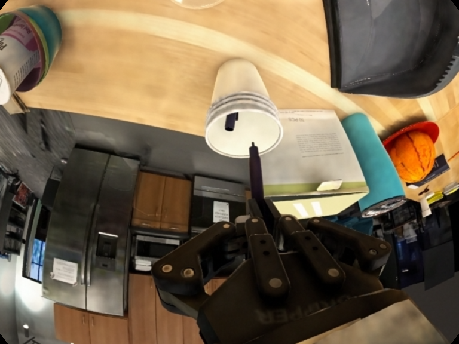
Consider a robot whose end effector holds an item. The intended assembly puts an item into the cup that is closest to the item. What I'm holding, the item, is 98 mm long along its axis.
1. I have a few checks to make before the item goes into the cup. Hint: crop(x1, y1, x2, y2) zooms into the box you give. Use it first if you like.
crop(190, 40, 350, 200)
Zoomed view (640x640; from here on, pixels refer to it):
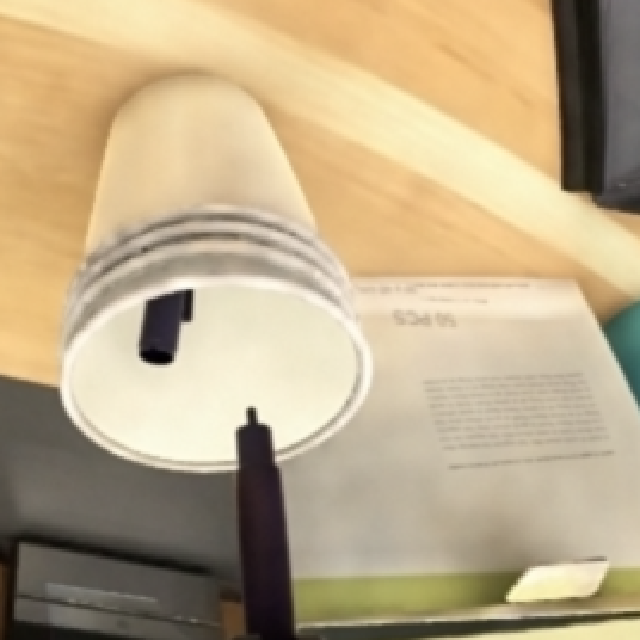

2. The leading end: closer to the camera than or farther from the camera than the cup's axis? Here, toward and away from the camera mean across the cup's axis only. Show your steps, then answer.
Leading end at (250, 407), cup at (217, 390)
Gap along the axis ≈ 3.4 mm
Pushed straight in, it lands at (249, 396)
Its miss has a component of 9.4 px farther from the camera
Scale that way ≈ 2.41 px/mm
Offset = 9.4 / 2.41 = 3.9 mm
Answer: Farther

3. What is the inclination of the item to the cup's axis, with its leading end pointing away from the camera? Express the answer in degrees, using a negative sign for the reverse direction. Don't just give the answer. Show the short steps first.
If it were straight, the item would be seen about 53° from end-on
It's seen about 57° from end-on
Its back end leans 57 - 53 = 4° farther from the camera, so its leading end points closer to the camera
Answer: -4
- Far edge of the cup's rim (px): (227, 468)
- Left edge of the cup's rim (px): (73, 407)
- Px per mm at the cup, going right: 4.0
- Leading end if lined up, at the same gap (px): (218, 401)
